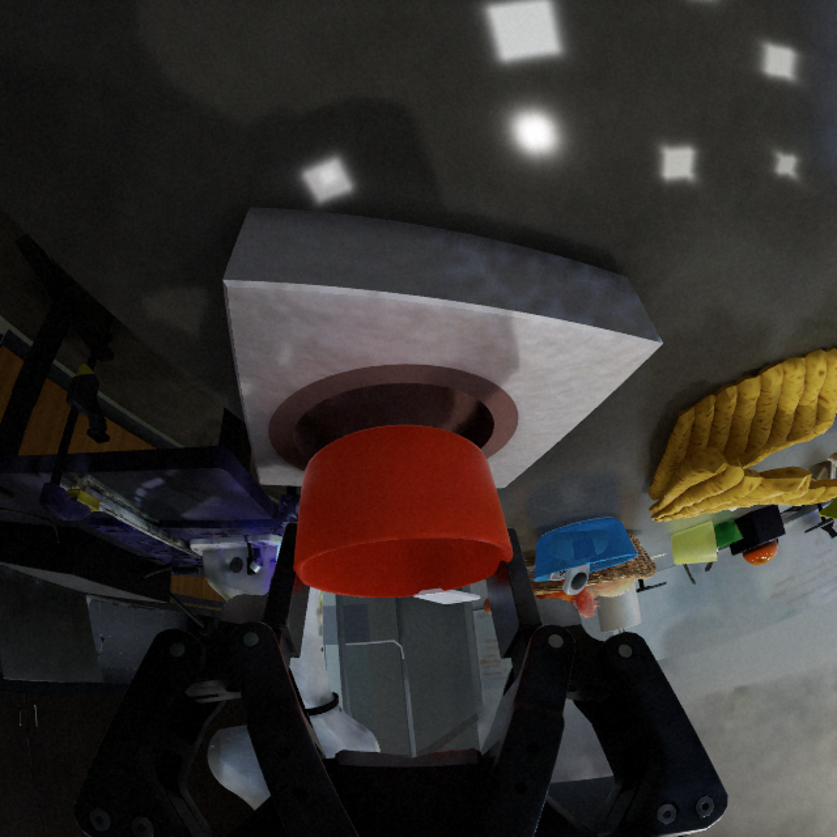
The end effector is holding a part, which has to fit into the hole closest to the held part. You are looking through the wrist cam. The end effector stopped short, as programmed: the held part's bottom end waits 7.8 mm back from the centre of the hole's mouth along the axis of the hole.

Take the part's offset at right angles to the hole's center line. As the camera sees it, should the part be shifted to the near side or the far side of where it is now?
the near side
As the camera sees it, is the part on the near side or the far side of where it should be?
the far side
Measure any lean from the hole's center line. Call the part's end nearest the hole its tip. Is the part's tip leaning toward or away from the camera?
It's leaning away from the camera.
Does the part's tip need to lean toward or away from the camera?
It needs to lean toward the camera.
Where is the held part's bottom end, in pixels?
[396, 473]
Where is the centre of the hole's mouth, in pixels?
[394, 440]
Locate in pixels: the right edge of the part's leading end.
[481, 466]
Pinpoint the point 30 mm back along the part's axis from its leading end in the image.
[403, 563]
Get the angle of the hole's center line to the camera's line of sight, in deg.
63 deg
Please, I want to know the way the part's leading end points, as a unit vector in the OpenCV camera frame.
[-0.10, -0.79, 0.60]
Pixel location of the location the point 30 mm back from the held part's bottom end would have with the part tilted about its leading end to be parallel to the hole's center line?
[403, 566]
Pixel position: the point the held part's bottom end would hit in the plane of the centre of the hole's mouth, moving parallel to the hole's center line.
[394, 451]
